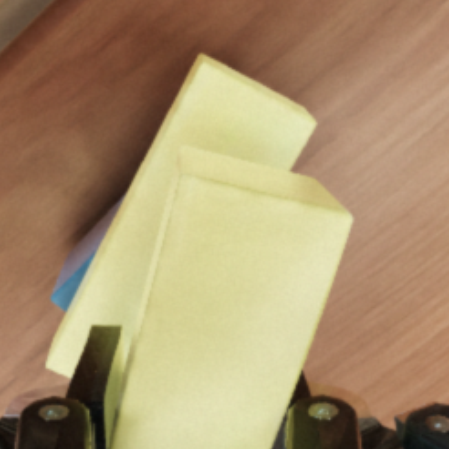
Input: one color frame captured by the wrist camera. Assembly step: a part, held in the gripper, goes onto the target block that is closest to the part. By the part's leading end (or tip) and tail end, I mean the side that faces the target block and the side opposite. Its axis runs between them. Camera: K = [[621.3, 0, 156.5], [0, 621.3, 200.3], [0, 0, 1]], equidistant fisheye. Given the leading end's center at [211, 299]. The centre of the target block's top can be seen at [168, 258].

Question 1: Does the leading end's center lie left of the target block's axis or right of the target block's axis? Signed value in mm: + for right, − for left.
9.2
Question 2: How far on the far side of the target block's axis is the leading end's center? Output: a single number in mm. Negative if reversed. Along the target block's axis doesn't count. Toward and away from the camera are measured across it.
-0.4
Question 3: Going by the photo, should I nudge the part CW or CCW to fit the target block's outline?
Nudge it 13° CW.
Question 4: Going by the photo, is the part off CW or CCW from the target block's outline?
It's off 13° CCW.
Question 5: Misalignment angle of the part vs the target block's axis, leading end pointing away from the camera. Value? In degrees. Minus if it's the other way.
8
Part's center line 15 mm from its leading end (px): [214, 329]
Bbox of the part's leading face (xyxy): [115, 143, 317, 428]
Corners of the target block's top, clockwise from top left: [201, 59], [320, 122], [142, 410], [42, 368]
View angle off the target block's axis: 27°
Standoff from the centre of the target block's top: 20.1 mm
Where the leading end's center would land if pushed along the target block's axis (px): [207, 256]
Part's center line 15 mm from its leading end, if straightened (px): [214, 339]
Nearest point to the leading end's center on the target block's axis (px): [167, 301]
